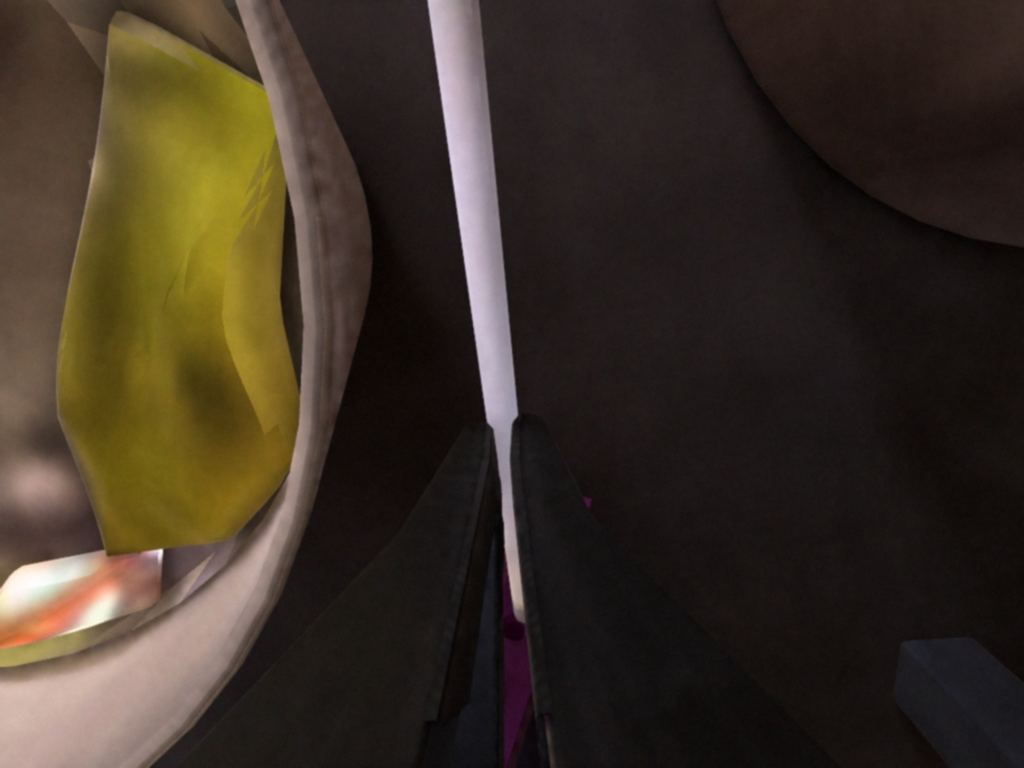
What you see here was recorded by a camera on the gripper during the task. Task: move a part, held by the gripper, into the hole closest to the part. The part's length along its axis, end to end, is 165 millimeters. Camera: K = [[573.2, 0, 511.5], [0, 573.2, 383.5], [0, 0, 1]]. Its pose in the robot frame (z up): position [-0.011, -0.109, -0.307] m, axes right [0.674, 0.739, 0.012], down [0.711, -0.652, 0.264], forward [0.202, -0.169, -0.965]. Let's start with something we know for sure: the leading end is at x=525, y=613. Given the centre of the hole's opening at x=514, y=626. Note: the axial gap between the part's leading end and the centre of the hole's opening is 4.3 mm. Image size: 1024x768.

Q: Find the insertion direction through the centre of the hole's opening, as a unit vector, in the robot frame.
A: [0.64, -0.56, -0.53]
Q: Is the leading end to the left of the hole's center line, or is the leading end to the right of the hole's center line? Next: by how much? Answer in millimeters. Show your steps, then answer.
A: Leading end at x=525, y=613, hole at x=514, y=626
Gap along the axis ≈ 4.3 mm
Pushed straight in, it lands at x=525, y=619
Its miss has a component of 10.5 px to the right
Scale that way ≈ 3.68 px/mm
Offset = 10.5 / 3.68 = 2.9 mm
=> Right, 2.9 mm
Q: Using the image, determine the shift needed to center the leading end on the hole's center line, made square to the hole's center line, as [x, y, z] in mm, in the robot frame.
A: [-1.2, -2.8, 1.5]
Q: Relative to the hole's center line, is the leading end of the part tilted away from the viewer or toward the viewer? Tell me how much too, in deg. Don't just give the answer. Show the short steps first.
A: Leading end at x=525, y=613
50 mm back along its center line: x=513, y=515
If it were straight, that would be at x=527, y=519
The difference has a component of 3.5 px away from the viewer
At about 4.39 px/mm, that's 3.5 / 4.39 = 0.8 mm
Its back end leans asin(0.8 / 50) = 1° that way, so its leading end points toward the viewer
=> Toward, 1°
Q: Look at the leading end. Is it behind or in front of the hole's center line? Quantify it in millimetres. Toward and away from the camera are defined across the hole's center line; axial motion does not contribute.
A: Behind, 1.9 mm
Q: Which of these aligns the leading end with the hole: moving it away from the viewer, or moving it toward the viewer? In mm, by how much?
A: Toward, 1.9 mm
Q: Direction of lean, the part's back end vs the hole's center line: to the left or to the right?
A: Left
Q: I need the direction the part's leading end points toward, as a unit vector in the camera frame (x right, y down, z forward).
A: [0.06, 0.69, 0.72]
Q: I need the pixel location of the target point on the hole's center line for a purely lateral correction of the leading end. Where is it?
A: x=514, y=620
